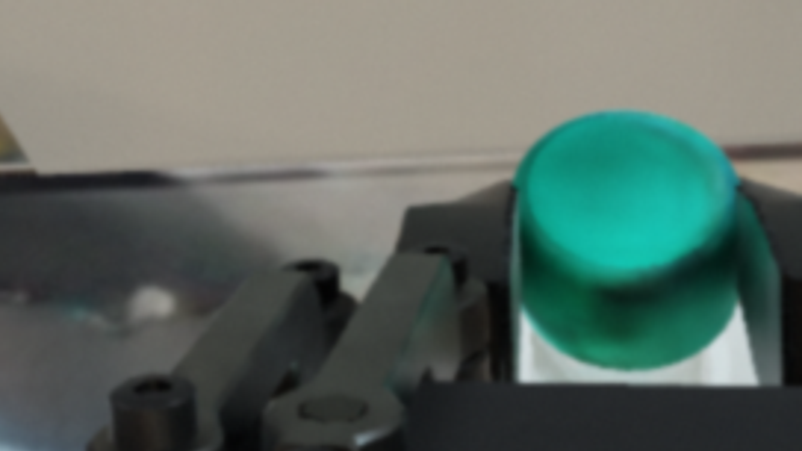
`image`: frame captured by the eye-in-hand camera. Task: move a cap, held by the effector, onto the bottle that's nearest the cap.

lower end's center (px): (625, 275)
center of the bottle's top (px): (619, 308)
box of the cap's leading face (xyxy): [512, 189, 740, 372]
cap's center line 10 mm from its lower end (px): (626, 227)
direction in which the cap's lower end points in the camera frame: [0.07, 0.80, 0.59]
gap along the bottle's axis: 9 mm
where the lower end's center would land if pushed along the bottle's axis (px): (625, 306)
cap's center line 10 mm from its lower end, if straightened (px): (625, 240)
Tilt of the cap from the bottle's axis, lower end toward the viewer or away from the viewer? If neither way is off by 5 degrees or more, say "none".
toward
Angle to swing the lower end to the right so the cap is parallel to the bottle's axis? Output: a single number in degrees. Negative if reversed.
0
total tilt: 12 degrees
